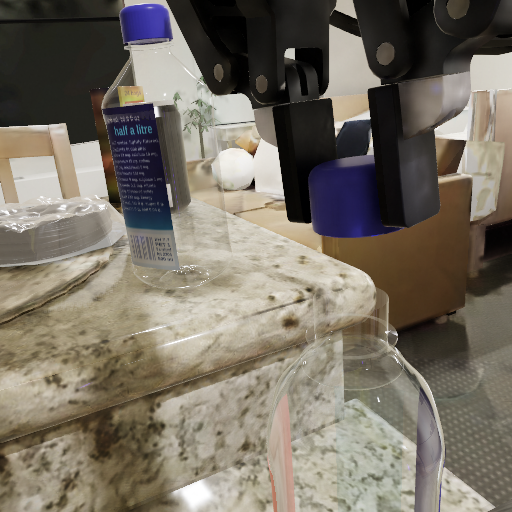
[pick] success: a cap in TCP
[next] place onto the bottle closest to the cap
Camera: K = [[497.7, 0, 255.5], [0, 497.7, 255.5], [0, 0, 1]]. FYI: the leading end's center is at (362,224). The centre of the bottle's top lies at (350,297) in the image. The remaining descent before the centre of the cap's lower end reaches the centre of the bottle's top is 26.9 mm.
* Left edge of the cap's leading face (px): (312,228)
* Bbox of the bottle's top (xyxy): [313, 283, 387, 312]
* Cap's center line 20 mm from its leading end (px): (356,160)
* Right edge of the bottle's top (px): (388,297)
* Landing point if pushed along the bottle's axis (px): (363,302)
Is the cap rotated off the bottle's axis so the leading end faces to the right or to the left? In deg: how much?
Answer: Right, 4°
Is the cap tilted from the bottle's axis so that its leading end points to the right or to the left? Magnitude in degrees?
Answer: Right, 4°
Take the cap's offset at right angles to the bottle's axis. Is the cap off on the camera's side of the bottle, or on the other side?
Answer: the camera's side
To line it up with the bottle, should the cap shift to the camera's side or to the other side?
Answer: the other side
